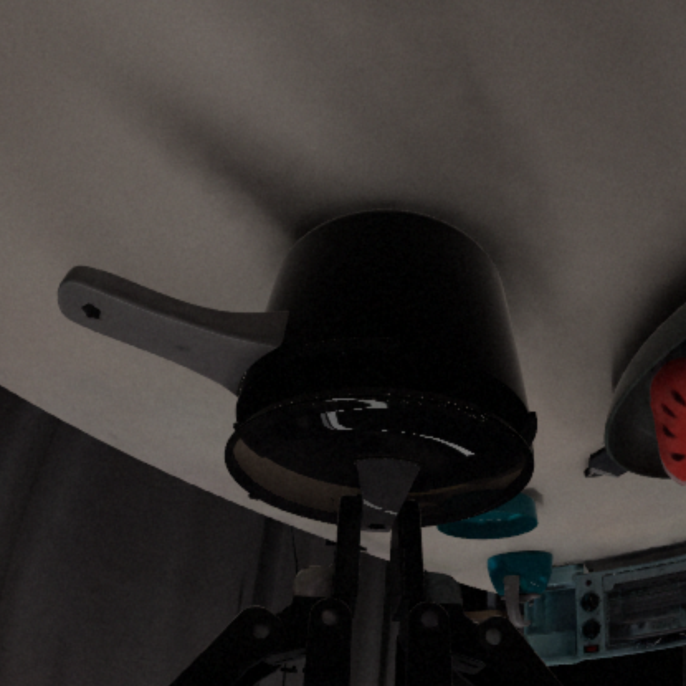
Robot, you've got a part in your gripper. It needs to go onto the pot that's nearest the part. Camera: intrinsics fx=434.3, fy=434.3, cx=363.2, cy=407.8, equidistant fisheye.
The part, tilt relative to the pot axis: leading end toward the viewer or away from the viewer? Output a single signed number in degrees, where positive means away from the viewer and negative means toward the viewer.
2

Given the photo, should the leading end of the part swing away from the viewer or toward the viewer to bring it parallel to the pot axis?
Toward

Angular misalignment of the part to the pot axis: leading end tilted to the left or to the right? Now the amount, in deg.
Left, 1°
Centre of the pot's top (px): (382, 441)
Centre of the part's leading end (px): (378, 471)
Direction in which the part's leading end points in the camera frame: [0.05, -0.84, 0.54]
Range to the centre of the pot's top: 16.7 cm
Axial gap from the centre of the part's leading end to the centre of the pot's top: 13 mm
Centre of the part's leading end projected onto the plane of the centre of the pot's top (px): (380, 440)
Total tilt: 2°
